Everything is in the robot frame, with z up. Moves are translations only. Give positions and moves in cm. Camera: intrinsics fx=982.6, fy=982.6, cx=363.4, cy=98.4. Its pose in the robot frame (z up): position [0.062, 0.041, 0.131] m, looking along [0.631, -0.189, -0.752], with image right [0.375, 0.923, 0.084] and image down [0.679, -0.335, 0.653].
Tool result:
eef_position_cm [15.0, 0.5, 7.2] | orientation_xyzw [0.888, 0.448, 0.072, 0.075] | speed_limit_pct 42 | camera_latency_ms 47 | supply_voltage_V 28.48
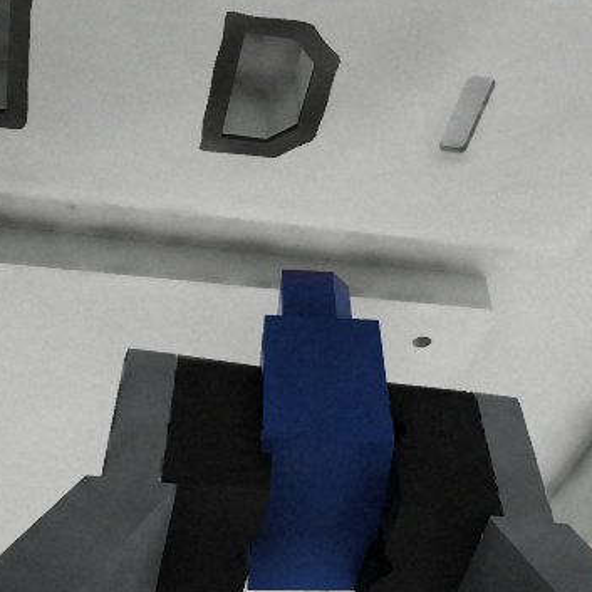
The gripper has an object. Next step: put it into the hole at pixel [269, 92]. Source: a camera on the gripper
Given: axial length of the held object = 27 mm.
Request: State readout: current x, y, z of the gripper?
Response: [15.0, 0.5, 7.2]
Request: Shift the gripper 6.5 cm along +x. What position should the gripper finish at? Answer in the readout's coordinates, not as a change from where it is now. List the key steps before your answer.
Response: Now at [15.0, 0.5, 7.2]
Move by [6.5, 0.0, 0.0]
x: 15.0 + 6.5 = 21.5
y: 0.5 + 0.0 = 0.5
z: 7.2 + 0.0 = 7.2
Final answer: [21.5, 0.5, 7.2]
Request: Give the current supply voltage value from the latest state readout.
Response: 28.48 V
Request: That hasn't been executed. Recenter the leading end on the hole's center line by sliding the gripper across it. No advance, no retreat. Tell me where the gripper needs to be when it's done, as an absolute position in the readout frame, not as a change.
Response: [13.7, 0.6, 7.2]
